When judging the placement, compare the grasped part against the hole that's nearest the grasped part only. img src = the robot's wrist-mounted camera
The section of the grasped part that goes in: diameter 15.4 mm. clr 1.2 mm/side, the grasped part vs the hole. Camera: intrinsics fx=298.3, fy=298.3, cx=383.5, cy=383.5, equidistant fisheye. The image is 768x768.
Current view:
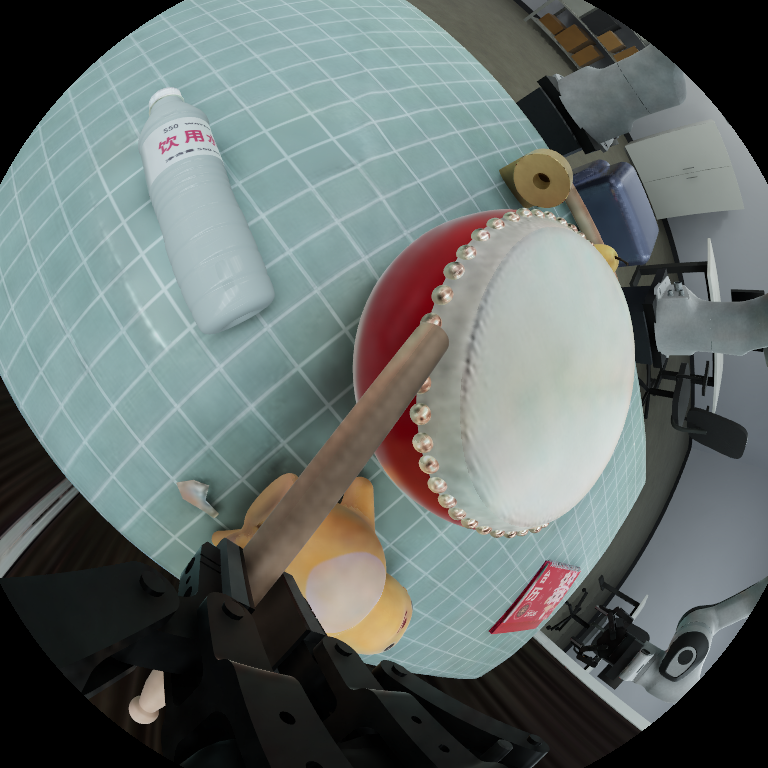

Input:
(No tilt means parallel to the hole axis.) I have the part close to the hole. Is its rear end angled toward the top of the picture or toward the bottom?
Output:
Bottom

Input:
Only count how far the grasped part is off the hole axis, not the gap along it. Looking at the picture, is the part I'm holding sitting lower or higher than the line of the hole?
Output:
lower

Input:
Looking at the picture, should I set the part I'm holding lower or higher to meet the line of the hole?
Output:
higher
